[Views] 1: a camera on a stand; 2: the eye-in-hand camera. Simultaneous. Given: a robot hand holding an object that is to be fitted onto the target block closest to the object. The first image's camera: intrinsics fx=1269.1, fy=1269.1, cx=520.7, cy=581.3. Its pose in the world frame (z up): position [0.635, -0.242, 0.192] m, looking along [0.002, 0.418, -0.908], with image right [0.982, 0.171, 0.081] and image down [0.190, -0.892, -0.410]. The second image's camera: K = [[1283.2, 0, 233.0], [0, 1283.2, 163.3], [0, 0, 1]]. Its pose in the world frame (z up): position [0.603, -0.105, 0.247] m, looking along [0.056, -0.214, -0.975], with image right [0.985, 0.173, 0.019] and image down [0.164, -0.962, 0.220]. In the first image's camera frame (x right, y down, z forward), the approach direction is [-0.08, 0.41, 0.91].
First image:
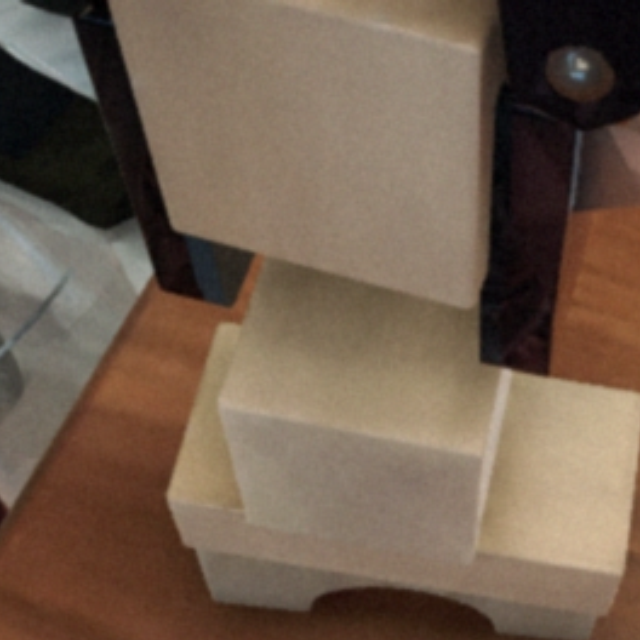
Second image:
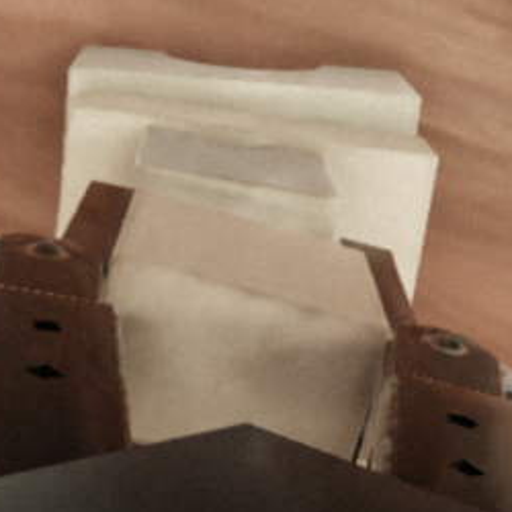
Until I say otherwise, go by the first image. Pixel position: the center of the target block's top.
(378,320)

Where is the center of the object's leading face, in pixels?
(370,160)

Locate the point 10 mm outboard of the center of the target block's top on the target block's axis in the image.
(376,262)

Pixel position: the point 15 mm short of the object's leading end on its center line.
(362,31)

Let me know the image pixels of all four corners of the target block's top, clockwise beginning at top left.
(281,194), (530,242), (484,457), (212,404)

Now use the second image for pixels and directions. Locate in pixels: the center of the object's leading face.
(219,326)

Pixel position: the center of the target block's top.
(220,279)

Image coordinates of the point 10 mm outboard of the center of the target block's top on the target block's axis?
(221,303)

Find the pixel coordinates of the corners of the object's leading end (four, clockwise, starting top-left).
(136,185), (366,250), (299,461), (76,400)

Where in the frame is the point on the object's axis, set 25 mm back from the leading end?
(216,404)

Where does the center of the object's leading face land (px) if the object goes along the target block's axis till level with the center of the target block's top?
(218,269)

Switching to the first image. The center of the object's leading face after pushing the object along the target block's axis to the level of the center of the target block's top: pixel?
(376,308)

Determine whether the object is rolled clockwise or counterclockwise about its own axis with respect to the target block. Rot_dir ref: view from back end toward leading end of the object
Clockwise

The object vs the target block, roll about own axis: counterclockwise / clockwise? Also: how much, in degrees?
Clockwise, 6°

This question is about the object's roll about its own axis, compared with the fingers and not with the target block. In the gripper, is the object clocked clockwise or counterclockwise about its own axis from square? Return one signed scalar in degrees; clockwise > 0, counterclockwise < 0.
3

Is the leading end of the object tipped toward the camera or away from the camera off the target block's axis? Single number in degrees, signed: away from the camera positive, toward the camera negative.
-1

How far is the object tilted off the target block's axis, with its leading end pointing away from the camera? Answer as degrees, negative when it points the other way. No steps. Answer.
-1

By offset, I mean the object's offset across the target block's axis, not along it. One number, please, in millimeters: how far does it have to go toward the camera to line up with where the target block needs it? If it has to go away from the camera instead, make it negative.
+1.6 mm

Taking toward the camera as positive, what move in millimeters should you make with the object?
1.6 mm

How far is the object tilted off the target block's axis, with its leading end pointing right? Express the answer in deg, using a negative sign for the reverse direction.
1

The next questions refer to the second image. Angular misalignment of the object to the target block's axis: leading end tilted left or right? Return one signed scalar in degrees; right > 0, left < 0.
1

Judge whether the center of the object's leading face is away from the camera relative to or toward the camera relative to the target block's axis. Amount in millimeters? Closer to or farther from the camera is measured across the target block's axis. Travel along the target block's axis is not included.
Toward, 1.5 mm

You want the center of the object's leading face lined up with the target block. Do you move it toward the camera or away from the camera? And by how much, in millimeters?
Away, 1.5 mm
